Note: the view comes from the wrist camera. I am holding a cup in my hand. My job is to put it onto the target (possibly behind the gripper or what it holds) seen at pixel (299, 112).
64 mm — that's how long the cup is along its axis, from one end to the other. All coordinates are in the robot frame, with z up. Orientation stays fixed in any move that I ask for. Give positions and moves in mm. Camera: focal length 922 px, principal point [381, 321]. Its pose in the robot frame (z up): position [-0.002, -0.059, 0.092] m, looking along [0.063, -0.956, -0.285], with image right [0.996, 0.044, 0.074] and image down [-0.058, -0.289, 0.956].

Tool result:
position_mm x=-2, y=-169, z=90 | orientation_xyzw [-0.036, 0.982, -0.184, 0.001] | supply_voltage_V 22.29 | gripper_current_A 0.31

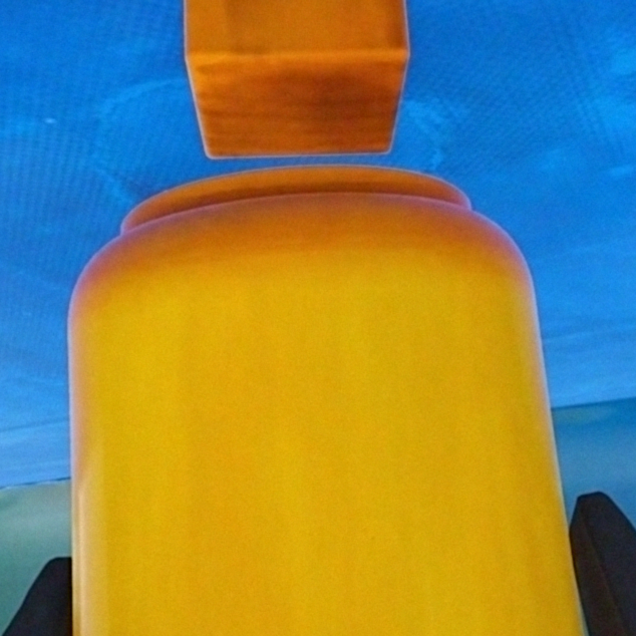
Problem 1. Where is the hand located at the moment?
x=-2, y=-169, z=90
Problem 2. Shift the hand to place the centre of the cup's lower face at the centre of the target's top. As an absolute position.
x=-1, y=-177, z=72
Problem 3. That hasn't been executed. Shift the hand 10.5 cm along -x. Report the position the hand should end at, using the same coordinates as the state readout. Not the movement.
x=-107, y=-169, z=90
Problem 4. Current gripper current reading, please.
0.31 A
